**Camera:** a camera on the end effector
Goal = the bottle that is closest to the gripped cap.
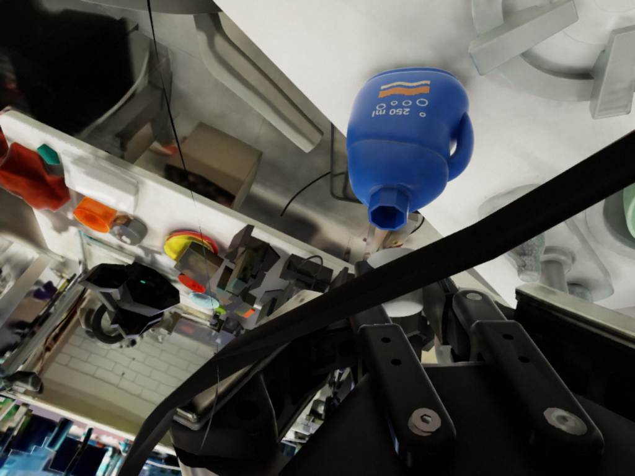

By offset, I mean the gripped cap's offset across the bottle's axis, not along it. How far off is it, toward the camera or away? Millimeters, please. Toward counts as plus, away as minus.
-2.7 mm
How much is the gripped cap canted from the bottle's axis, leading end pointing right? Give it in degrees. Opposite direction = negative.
-14
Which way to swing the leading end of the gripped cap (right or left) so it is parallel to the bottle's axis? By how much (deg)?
Right, 14°
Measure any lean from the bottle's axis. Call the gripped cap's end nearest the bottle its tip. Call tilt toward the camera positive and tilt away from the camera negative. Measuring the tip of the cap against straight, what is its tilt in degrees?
+8°
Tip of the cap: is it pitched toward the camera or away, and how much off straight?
Toward, 8°
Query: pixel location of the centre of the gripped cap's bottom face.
(394, 260)
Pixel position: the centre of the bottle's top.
(387, 217)
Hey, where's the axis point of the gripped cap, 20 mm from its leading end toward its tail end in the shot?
(399, 302)
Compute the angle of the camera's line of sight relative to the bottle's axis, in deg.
47°
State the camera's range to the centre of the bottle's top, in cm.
18.2 cm
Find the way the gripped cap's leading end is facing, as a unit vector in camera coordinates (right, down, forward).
[-0.01, -0.86, 0.52]
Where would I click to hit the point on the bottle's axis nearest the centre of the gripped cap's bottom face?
(381, 254)
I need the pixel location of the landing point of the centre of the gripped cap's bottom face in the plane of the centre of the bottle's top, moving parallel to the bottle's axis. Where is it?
(399, 223)
